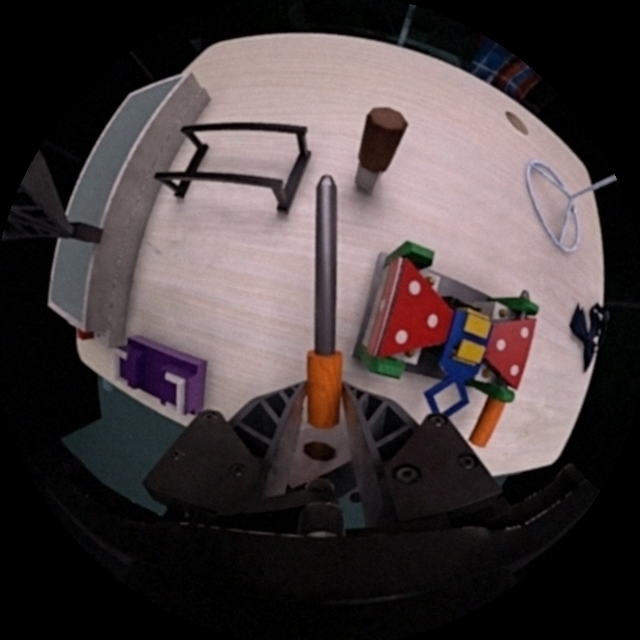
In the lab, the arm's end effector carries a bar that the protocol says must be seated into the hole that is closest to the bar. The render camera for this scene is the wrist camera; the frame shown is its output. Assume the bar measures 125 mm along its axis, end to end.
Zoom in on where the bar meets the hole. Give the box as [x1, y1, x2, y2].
[250, 310, 440, 500]
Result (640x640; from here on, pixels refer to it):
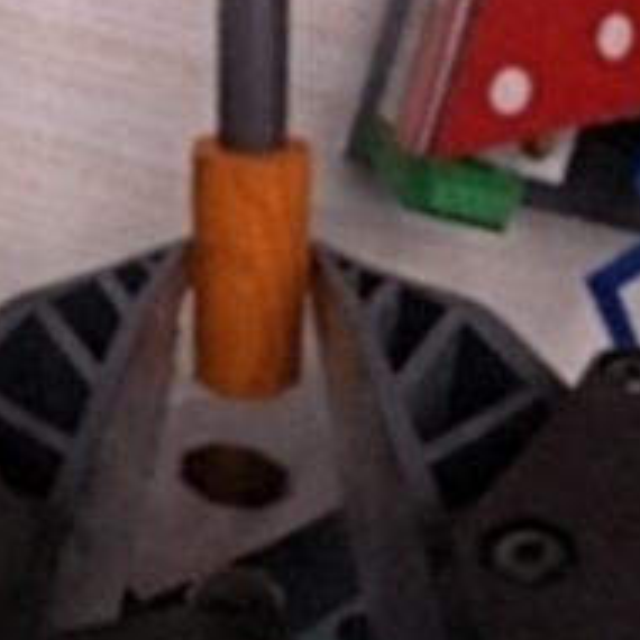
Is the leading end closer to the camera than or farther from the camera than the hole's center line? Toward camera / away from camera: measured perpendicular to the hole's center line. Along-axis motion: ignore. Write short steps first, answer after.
Leading end at [247, 371], hole at [235, 474]
Gap along the axis ≈ 19.4 mm
Pushed straight in, it lands at [224, 464]
Its miss has a component of 7.6 px farther from the camera
Scale that way ≈ 3.28 px/mm
Offset = 7.6 / 3.28 = 2.3 mm
Answer: Farther
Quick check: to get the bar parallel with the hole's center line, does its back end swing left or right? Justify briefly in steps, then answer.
Leading end at [247, 371]
50 mm back along its center line: [253, 68]
If it were straight, that would be at [315, 69]
The difference has a component of 58.7 px left
At about 6.99 px/mm, that's 58.7 / 6.99 = 8.4 mm
Its back end leans asin(8.4 / 50) = 10° that way, so its leading end points right
Answer: Right
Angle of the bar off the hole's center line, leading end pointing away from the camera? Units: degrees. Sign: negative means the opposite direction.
+7
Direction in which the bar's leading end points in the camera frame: [-0.01, 0.99, 0.16]
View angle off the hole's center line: 54 degrees
